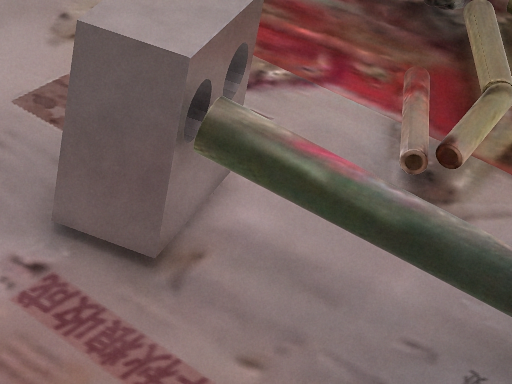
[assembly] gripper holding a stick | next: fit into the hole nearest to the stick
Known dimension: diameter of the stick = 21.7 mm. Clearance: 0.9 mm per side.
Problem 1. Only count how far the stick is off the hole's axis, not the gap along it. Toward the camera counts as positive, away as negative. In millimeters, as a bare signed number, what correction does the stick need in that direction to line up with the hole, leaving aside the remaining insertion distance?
-4

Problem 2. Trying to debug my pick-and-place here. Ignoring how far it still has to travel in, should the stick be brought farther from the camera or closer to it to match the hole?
Farther

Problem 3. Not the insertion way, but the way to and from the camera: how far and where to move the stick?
4 mm farther from the camera

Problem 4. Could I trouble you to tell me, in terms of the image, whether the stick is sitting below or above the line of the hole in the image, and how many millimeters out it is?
Below, 3 mm

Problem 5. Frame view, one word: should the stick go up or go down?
up

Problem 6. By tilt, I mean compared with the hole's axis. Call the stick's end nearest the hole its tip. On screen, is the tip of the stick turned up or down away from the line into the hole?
up

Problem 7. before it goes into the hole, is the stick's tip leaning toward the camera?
yes
